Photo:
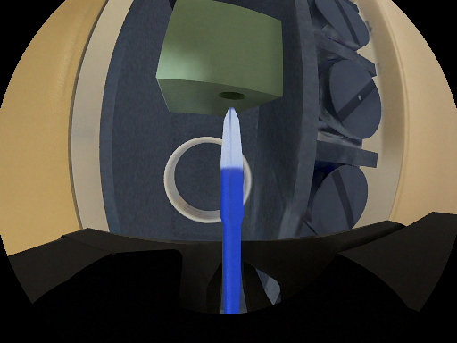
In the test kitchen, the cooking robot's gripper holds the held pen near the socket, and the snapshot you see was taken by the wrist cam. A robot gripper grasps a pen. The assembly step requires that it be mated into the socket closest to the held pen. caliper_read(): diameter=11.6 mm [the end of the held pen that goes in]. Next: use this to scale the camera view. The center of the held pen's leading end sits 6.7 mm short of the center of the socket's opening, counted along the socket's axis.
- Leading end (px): (231, 108)
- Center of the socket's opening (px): (232, 96)
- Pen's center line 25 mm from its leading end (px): (231, 150)
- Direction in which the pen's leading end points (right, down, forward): [0.00, -0.99, 0.11]

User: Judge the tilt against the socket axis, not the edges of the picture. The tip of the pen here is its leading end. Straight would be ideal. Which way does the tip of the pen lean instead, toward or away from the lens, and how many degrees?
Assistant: Away from the lens, 16.8°

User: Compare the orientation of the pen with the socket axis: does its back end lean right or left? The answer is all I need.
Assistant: Right

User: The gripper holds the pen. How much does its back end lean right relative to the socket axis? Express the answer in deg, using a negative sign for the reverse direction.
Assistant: 4.3

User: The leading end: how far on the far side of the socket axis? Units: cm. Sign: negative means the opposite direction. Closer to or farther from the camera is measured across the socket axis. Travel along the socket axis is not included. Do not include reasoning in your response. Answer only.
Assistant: 0.25
